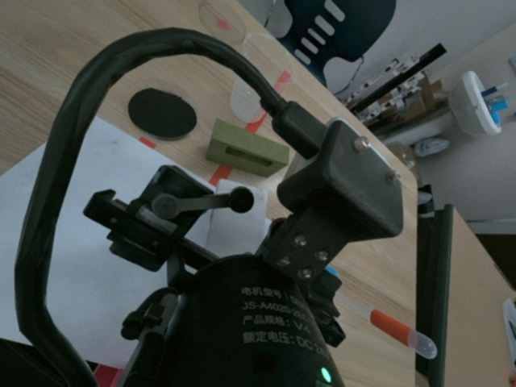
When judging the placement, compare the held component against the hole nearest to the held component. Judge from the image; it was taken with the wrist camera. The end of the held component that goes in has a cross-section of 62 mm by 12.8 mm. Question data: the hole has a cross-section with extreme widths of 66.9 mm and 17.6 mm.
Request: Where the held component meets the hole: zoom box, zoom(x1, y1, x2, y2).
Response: zoom(150, 120, 350, 320)
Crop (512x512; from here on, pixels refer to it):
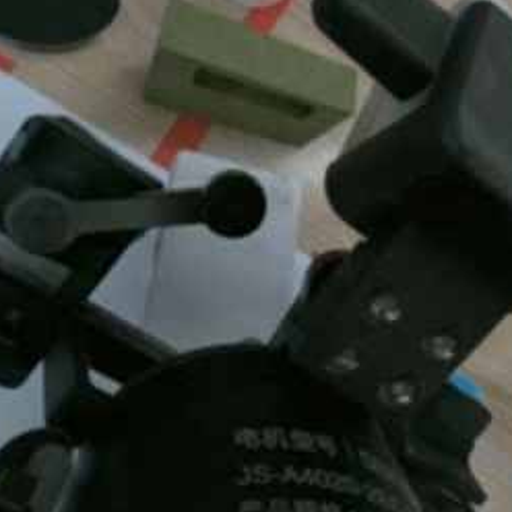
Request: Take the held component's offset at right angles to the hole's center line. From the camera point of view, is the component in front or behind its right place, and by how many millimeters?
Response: In front, 10.9 mm
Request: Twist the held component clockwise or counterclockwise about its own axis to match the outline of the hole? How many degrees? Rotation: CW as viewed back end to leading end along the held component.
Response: 0°
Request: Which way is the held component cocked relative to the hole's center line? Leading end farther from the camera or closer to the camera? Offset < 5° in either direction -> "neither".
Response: neither
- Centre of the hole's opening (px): [255, 96]
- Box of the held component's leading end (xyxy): [174, 146, 303, 184]
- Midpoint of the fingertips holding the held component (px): [229, 255]
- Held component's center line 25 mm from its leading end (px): [233, 218]
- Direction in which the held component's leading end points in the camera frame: [0.11, -0.95, 0.29]
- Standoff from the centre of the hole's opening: 44.3 mm
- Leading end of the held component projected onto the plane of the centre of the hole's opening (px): [253, 85]
